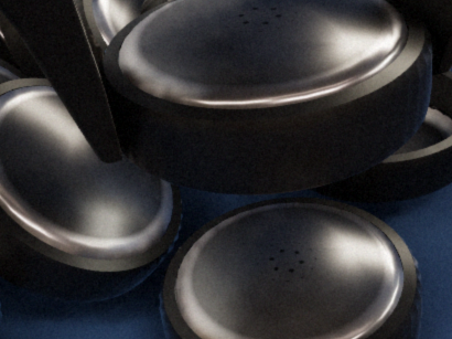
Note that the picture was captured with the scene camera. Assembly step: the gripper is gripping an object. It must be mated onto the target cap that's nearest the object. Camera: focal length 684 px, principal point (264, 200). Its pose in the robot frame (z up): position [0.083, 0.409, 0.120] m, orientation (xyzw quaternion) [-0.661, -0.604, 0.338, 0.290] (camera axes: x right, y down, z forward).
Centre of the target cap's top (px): (286, 260)
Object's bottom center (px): (268, 101)
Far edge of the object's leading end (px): (261, 35)
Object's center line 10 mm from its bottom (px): (263, 50)
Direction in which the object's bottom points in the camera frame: [0.09, 0.78, 0.61]
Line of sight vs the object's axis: 60°
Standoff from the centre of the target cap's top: 38 mm
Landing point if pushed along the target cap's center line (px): (284, 254)
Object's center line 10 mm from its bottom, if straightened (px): (263, 50)
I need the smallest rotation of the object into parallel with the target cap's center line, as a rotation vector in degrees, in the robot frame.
[0, -1, 0]
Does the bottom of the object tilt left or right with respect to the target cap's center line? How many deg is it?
0°
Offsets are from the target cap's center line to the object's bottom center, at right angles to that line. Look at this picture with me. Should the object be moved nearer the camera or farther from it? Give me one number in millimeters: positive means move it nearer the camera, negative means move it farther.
+2 mm
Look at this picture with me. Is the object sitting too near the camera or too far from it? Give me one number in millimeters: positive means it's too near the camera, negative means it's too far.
-2 mm
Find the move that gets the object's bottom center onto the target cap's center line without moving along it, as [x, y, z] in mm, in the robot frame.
[1.9, 0.2, 0.0]
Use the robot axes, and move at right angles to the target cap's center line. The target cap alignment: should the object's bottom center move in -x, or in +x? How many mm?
2 mm +x
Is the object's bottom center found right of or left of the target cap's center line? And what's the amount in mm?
0 mm
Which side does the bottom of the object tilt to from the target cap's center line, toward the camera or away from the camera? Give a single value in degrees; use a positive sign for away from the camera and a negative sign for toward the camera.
1
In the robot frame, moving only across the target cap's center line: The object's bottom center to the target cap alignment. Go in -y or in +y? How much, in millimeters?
0 mm
